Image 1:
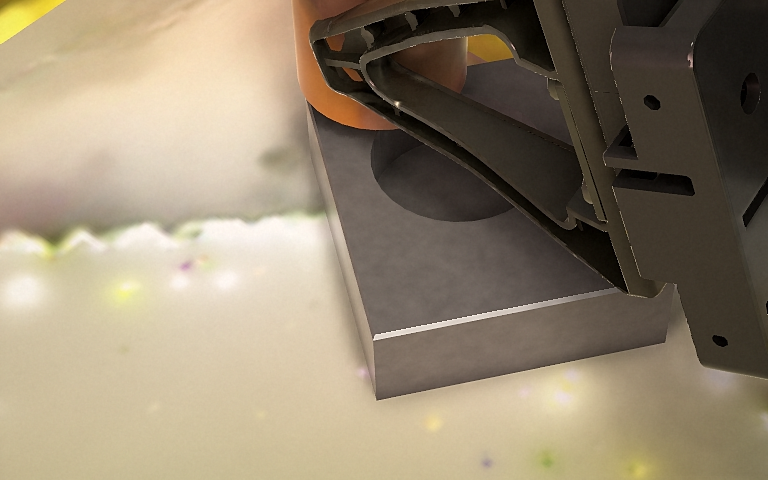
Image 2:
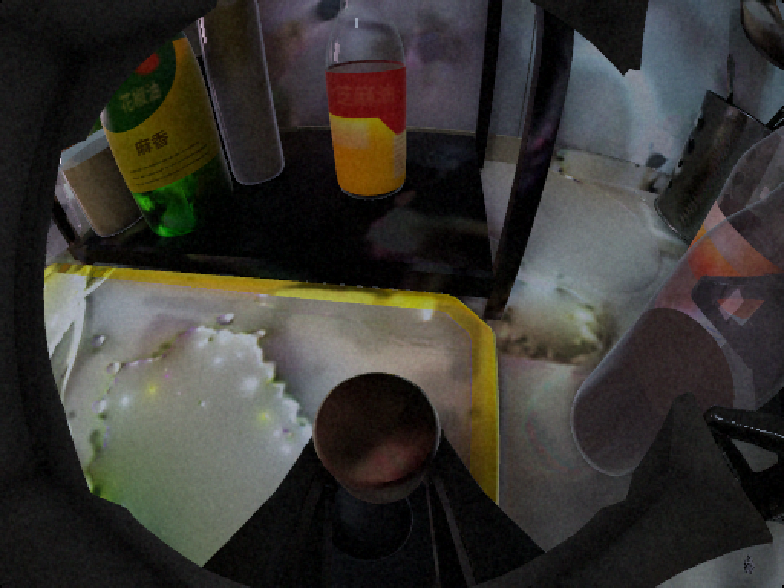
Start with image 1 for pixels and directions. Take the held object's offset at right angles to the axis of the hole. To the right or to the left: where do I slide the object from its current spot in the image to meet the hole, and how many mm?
To the right, 14.8 mm

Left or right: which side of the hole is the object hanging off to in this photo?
left

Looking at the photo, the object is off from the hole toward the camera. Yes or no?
No
